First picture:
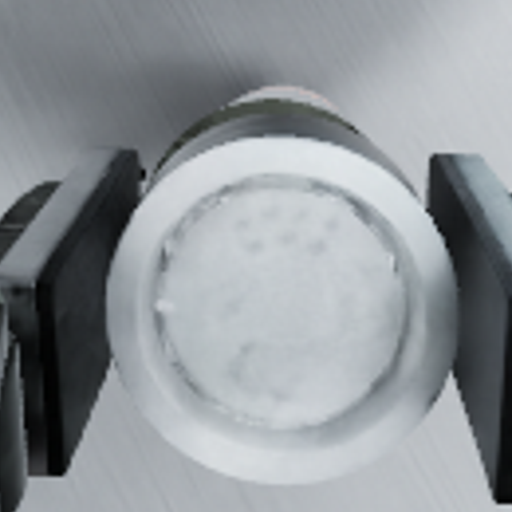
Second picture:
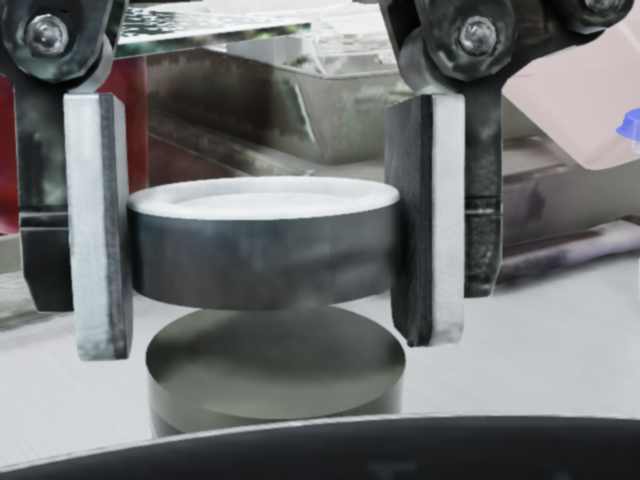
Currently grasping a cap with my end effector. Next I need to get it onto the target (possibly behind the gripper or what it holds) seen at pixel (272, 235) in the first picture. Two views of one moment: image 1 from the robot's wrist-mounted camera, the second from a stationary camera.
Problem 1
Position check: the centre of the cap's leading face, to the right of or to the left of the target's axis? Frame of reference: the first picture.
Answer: right
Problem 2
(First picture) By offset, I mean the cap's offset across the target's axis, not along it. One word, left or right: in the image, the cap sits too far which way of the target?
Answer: right
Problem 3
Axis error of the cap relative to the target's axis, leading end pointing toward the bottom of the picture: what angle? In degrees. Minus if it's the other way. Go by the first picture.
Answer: -9
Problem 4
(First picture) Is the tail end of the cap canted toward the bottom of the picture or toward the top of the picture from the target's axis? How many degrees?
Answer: down, 9 degrees
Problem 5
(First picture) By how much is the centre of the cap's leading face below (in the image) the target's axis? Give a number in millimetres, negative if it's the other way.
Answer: 0.9
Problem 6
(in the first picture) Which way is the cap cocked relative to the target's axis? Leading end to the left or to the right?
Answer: left
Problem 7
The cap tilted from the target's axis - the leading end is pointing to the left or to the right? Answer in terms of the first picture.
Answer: left
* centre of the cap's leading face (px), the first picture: (280, 265)
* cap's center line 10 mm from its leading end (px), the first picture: (280, 303)
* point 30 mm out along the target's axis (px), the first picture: (260, 301)
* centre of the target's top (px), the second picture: (276, 350)
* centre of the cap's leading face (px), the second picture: (267, 275)
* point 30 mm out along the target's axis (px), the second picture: (280, 165)
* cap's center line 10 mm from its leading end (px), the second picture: (265, 211)
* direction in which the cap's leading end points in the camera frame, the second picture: [0.02, 0.98, 0.19]
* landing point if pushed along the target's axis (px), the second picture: (265, 348)
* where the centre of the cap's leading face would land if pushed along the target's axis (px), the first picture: (283, 242)
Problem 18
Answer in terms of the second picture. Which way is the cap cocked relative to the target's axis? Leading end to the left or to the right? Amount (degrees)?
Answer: right, 3 degrees
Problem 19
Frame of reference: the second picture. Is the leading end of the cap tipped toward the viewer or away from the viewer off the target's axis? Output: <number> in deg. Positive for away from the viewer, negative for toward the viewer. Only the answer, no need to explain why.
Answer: -9
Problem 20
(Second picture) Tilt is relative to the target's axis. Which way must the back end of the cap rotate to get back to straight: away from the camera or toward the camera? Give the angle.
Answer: Toward the camera, 9°
